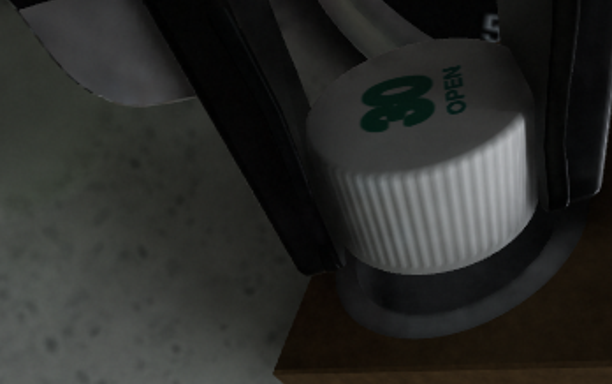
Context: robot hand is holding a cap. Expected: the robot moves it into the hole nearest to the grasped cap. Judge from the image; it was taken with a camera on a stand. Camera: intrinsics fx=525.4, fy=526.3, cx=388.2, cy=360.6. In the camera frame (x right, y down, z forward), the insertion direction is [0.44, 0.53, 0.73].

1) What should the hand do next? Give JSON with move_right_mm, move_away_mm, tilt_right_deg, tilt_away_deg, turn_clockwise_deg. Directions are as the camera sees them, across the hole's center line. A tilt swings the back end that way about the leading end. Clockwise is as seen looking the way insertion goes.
{"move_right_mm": 0.2, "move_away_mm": -2.0, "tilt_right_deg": -12, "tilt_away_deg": 4, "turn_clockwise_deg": 0}
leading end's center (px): (434, 200)
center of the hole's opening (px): (449, 228)
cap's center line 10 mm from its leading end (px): (422, 139)
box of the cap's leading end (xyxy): [337, 137, 538, 275]
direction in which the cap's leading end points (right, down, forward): [0.22, 0.55, 0.80]
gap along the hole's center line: 4.6 mm
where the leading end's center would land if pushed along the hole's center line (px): (445, 222)
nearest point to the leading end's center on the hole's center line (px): (438, 206)
